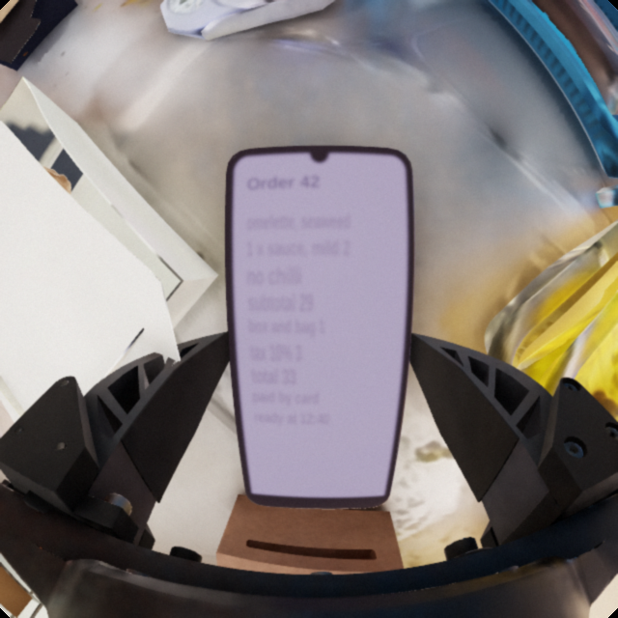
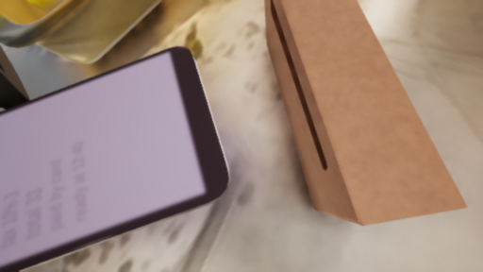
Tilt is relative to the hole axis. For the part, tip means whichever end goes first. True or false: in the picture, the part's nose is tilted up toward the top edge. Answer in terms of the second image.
True
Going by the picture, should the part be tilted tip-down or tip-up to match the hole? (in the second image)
tip-down
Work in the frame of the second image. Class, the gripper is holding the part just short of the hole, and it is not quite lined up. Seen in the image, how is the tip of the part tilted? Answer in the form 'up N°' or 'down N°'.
up 6°
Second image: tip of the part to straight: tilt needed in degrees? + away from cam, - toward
-6°
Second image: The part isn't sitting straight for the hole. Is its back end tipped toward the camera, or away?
Toward
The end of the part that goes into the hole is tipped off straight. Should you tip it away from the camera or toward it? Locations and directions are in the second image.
toward
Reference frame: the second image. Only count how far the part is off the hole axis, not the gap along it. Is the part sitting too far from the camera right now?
Yes
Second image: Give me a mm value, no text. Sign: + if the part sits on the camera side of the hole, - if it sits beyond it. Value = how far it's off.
-3
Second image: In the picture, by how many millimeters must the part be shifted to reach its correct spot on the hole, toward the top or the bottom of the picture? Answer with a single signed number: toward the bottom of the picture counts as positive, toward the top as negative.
-5 mm
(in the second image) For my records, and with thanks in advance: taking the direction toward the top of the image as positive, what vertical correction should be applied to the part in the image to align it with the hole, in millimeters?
+5 mm
